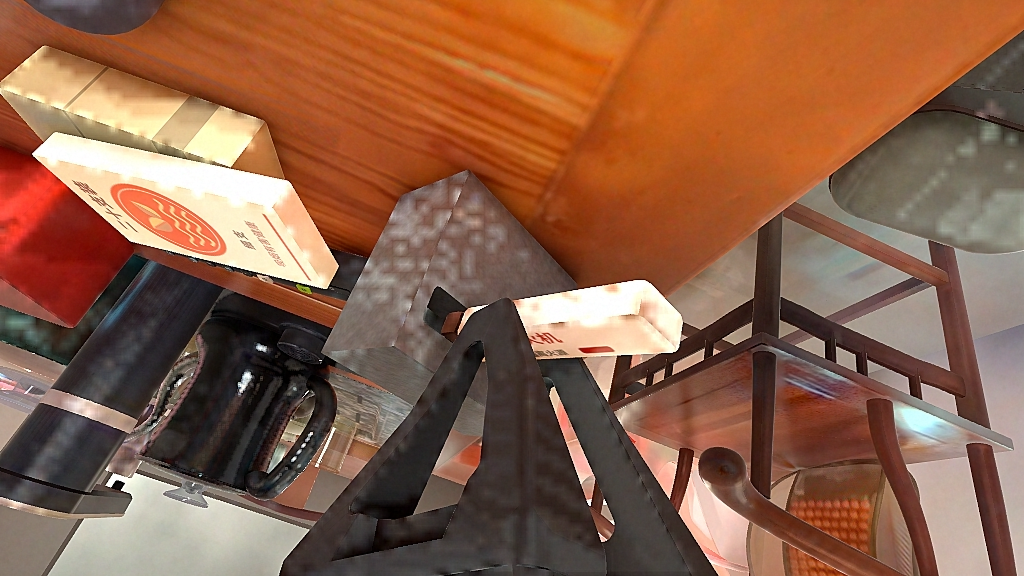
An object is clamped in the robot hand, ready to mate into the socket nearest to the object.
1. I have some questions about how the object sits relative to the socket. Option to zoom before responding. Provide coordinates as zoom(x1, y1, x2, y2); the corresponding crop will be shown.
zoom(310, 240, 640, 570)
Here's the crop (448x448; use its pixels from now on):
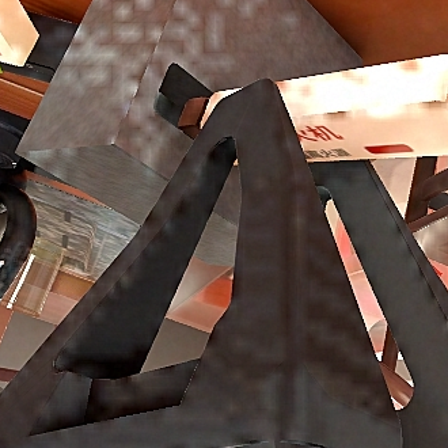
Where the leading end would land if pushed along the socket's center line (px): (197, 132)
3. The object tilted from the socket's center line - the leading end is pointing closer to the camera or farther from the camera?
Farther
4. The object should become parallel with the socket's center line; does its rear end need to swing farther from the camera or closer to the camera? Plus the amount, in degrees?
Farther, 5°
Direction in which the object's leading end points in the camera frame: [-0.70, 0.13, 0.70]
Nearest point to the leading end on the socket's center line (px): (203, 108)
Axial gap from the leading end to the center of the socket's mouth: 3 mm
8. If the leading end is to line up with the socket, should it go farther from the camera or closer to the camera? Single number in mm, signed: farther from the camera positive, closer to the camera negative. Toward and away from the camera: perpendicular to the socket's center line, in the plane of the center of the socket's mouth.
0
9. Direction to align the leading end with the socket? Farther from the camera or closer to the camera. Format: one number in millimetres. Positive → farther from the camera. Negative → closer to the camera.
0
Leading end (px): (206, 132)
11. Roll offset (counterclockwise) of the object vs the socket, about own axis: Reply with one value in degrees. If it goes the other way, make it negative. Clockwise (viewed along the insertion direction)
1
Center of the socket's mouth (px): (195, 109)
